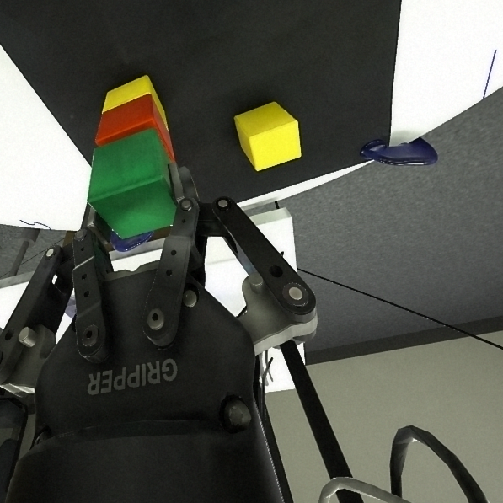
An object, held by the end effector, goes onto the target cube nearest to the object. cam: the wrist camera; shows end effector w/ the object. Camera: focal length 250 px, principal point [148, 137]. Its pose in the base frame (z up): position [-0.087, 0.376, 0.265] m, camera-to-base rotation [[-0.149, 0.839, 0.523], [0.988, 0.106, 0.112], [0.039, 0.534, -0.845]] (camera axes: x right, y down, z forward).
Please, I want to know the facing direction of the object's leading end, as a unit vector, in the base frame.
[-0.09, -0.05, -0.99]
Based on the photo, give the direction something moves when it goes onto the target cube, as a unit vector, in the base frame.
[0.00, 0.00, -1.00]
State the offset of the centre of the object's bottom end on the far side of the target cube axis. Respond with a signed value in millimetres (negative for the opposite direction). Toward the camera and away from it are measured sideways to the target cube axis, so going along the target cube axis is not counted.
+3
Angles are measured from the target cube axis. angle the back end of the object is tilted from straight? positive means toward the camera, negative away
-6°
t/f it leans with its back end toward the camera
false
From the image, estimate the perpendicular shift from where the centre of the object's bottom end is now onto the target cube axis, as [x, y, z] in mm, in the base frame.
[-2.9, -0.3, 0.0]
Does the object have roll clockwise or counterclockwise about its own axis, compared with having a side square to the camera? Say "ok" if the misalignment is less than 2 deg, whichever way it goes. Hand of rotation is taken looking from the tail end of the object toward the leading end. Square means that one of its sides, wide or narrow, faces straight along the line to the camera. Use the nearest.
Counterclockwise
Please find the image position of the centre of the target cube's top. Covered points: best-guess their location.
[136, 153]
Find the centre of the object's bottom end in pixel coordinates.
[136, 159]
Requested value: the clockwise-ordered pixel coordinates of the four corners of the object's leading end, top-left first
[93, 147], [154, 125], [175, 169], [121, 186]
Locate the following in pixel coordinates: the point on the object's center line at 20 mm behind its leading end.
[137, 177]
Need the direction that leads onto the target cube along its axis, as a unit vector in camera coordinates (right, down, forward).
[-0.04, -0.53, 0.84]
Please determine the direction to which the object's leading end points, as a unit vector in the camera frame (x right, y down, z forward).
[-0.07, -0.61, 0.79]
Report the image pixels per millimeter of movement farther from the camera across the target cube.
1.0
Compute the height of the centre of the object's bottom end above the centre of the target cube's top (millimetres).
3
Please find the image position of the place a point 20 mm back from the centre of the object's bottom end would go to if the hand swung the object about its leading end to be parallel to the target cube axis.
[136, 175]
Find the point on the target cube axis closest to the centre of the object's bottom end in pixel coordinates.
[136, 156]
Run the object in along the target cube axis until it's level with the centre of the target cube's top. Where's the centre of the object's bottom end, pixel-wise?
[136, 156]
